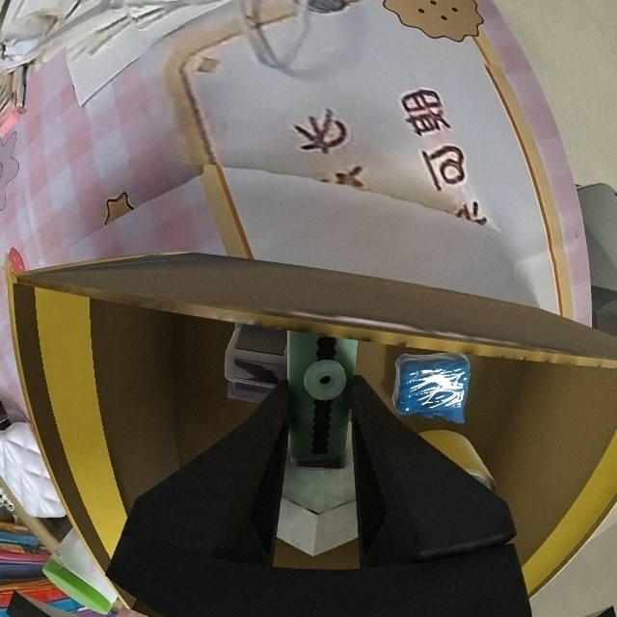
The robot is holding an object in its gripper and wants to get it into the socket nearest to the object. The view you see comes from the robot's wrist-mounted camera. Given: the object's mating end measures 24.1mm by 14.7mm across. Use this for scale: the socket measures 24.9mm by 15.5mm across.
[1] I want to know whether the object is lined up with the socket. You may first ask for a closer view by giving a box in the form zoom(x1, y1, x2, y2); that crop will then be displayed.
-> zoom(210, 320, 390, 500)
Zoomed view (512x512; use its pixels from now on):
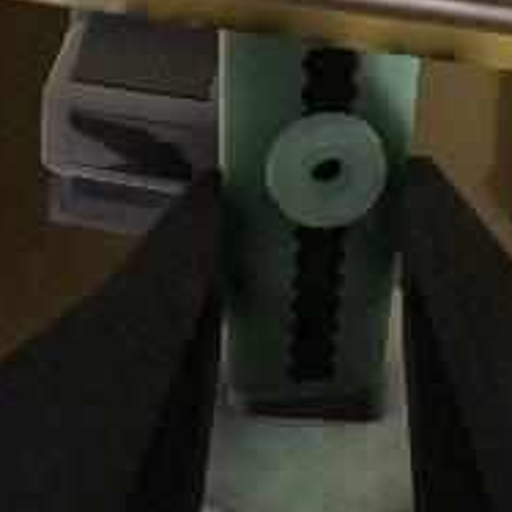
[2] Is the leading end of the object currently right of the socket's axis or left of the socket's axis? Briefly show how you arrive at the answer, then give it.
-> Leading end at (299, 377), socket at (310, 389)
Gap along the axis ≈ 2.0 mm
Pushed straight in, it lands at (299, 387)
Its miss has a component of 11.4 px left
Scale that way ≈ 6.52 px/mm
Offset = 11.4 / 6.52 = 1.7 mm
Answer: Left
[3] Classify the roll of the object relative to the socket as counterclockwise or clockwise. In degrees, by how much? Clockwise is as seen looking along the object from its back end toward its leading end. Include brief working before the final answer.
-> Across its leading end, its midline runs from (231, 382) to (366, 371)
Matched to the socket, that would run from (231, 373) to (368, 380)
So it's rolled about 12° counterclockwise
Answer: 12° counterclockwise
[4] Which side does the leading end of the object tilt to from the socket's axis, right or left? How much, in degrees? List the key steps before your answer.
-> Leading end at (299, 377)
50 mm back along its center line: (317, 74)
If it were straight, that would be at (320, 74)
The difference has a component of 3.1 px left
At about 7.75 px/mm, that's 3.1 / 7.75 = 0.4 mm
Its back end leans asin(0.4 / 50) = 0° that way
Answer: 0°
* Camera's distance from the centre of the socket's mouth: 13.8 cm
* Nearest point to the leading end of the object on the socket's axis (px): (311, 380)
